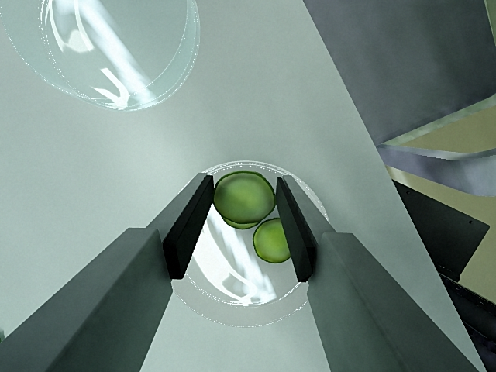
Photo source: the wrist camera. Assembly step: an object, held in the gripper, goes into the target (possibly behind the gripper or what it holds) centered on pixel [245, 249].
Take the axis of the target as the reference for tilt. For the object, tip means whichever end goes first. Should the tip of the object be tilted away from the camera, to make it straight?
Yes
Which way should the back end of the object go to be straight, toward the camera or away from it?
Toward the camera, by 23°.
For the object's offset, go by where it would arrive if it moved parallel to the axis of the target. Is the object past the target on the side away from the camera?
No
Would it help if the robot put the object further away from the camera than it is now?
Yes
